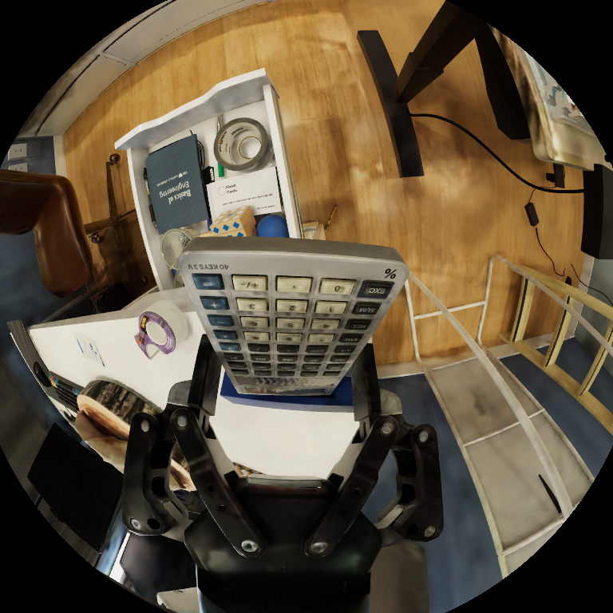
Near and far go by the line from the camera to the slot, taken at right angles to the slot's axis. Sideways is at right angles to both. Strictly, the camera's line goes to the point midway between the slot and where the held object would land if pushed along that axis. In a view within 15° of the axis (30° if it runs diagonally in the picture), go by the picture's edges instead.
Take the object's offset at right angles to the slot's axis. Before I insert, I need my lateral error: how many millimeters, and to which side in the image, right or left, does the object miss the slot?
4.8 mm, left
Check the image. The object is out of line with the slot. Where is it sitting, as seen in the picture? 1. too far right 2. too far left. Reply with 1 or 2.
2
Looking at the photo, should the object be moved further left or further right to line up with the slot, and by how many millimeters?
Further right, 4.8 mm
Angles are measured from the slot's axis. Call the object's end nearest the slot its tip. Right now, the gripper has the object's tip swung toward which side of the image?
Left
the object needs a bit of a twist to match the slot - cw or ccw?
cw
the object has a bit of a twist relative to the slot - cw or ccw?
ccw
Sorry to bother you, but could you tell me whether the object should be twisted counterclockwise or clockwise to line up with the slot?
Clockwise
